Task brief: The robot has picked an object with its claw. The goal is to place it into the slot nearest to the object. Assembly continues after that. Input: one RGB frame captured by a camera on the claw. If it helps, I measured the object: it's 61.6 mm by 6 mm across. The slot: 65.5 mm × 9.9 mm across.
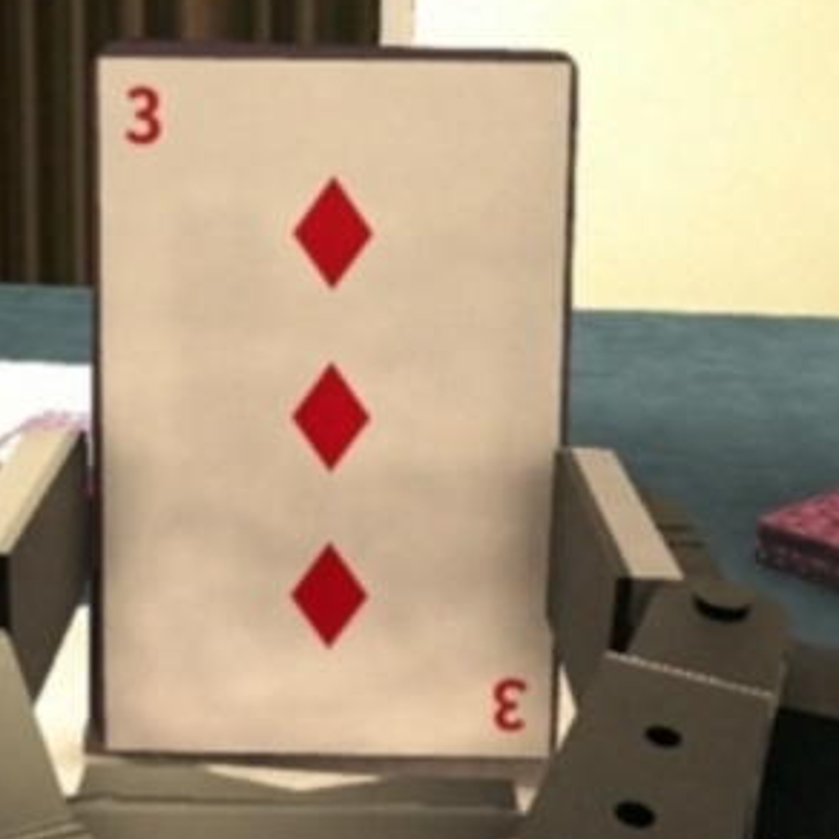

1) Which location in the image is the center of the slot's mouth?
[319, 752]

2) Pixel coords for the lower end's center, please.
[321, 749]

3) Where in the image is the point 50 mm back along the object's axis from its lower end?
[330, 373]

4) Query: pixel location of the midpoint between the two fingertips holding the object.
[318, 517]

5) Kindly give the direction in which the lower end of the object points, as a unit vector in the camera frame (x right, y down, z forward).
[-0.02, 0.99, 0.11]

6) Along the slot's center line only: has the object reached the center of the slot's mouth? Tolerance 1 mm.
Yes

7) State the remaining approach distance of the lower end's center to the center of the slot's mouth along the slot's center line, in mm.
0.5 mm

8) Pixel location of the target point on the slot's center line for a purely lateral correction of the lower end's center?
[319, 748]

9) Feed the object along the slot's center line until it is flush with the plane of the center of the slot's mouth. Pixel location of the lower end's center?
[321, 753]

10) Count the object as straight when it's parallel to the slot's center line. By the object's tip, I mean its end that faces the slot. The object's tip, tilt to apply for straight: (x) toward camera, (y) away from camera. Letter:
y

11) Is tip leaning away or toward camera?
toward

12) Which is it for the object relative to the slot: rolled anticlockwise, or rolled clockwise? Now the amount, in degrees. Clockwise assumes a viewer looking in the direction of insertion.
Anticlockwise, 5.5 deg

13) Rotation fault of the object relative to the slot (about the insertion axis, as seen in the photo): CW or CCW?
CCW

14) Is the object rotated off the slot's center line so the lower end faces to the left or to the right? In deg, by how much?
Left, 0.5 deg

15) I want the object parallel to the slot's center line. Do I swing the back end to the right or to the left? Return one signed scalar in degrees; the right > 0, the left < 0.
-0.5
